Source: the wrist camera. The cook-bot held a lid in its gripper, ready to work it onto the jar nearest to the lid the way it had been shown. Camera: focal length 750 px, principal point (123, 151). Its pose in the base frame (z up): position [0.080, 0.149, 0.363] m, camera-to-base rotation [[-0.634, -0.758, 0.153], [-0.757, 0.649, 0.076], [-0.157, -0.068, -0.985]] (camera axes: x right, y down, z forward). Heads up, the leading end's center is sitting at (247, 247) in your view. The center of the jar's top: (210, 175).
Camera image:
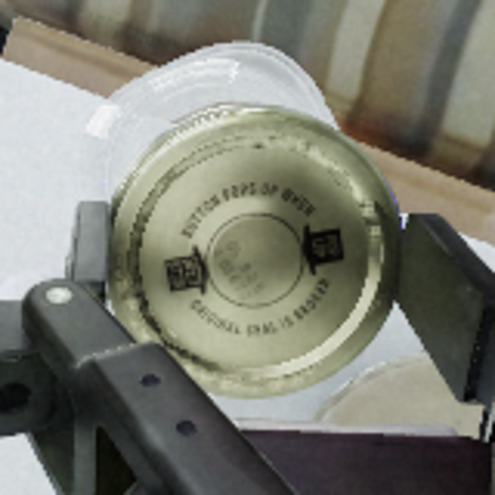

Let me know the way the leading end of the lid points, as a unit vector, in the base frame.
[0.29, -0.03, -0.96]
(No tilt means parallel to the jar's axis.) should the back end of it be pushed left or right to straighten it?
left
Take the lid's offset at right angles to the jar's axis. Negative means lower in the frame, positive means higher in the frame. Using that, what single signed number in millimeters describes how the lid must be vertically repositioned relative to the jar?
+17.1 mm
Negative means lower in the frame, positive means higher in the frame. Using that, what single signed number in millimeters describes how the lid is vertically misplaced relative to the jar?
-17.1 mm
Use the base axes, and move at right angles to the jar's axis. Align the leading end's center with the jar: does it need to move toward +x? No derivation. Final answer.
Yes
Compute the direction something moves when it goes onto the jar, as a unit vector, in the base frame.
[0.00, 0.00, -1.00]
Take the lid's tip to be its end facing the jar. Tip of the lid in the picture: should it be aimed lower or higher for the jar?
lower
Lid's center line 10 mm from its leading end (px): (255, 261)
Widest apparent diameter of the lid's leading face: 291 px
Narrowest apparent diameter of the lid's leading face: 275 px
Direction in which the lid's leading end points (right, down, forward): [-0.01, -0.18, 0.98]
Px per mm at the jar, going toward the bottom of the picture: 3.9
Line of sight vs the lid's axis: 20°
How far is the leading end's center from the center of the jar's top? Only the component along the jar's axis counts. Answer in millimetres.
Can't tell exactly when looking along the axis: about 10 to 31 mm. A side view would settle it.
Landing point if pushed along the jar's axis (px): (247, 243)
